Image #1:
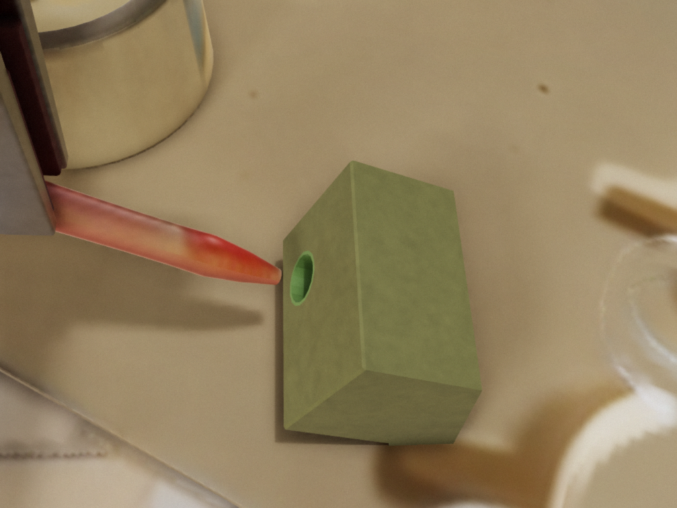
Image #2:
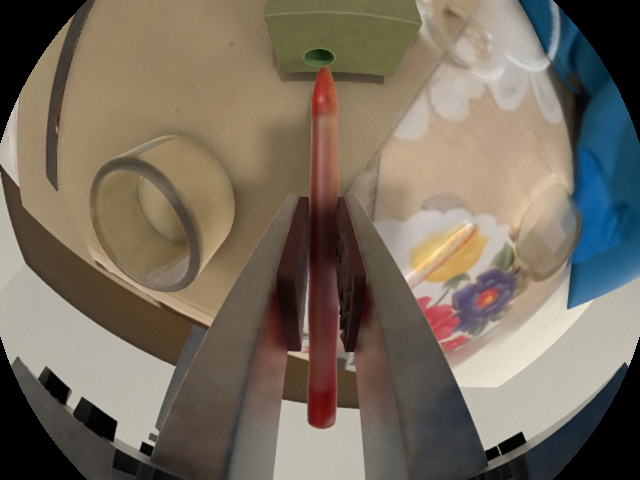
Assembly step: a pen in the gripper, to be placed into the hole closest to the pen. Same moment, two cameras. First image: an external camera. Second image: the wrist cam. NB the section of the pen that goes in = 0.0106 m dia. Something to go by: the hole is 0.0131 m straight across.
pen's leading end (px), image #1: [277, 276]
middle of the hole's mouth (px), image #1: [301, 278]
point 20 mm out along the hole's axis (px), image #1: [231, 262]
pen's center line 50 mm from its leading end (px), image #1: [90, 219]
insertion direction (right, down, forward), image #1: [0.88, 0.21, 0.42]
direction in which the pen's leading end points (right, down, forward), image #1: [0.81, 0.28, 0.51]
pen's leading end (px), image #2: [324, 68]
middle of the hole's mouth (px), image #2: [319, 57]
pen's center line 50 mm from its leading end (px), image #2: [324, 173]
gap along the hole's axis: 8.0 mm
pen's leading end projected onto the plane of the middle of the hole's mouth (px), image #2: [324, 55]
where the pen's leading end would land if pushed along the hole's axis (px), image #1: [304, 283]

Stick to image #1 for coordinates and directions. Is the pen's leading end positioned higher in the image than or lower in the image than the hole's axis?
lower

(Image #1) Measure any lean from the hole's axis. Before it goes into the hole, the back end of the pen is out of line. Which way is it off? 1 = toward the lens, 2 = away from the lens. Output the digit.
1

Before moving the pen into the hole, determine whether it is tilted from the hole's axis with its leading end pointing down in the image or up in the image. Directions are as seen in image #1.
down

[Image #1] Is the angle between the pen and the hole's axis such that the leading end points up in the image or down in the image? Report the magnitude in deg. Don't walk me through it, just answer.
down, 4°

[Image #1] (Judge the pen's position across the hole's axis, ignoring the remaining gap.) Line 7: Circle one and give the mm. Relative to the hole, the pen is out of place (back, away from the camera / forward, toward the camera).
Forward, toward the camera, 2.8 mm

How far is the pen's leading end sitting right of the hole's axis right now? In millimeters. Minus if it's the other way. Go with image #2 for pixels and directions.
+2.4

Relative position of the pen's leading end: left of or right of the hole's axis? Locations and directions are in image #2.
right
